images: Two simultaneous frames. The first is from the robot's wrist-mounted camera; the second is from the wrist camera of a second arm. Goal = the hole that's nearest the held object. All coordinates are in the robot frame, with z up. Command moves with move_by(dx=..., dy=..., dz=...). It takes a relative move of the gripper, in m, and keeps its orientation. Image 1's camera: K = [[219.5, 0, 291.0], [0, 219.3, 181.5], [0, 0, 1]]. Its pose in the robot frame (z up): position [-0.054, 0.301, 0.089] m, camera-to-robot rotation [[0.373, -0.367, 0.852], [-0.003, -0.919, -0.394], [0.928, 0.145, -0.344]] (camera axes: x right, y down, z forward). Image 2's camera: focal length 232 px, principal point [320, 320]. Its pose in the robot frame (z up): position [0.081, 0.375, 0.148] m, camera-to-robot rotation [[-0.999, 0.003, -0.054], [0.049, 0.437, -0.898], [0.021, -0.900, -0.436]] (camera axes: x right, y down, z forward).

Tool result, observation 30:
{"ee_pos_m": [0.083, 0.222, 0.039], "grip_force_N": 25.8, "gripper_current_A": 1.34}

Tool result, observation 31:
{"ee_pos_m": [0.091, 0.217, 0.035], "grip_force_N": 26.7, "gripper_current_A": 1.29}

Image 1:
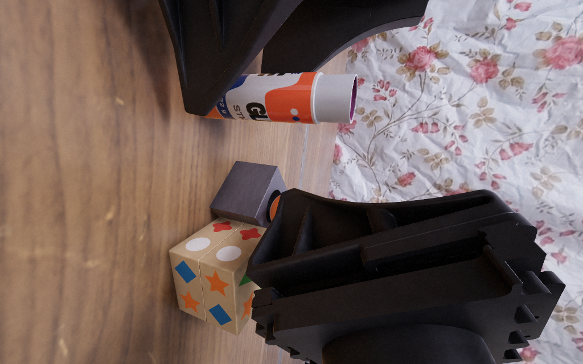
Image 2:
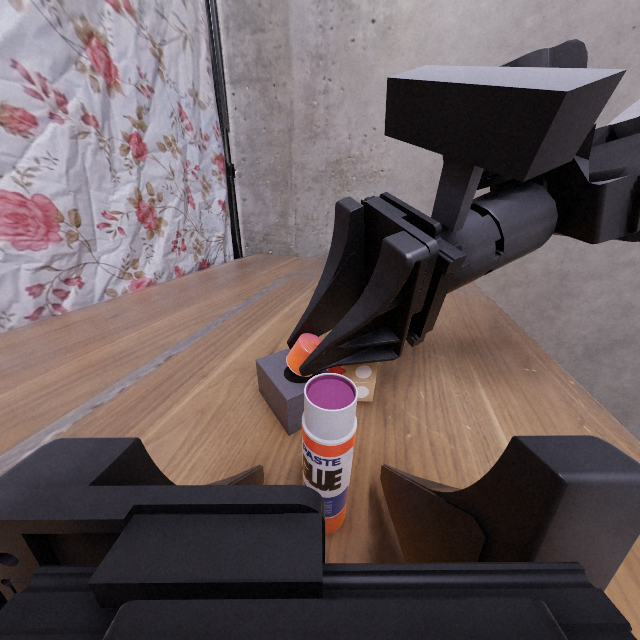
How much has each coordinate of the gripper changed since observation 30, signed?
[0.008, -0.005, -0.004]
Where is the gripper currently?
[0.091, 0.217, 0.035]
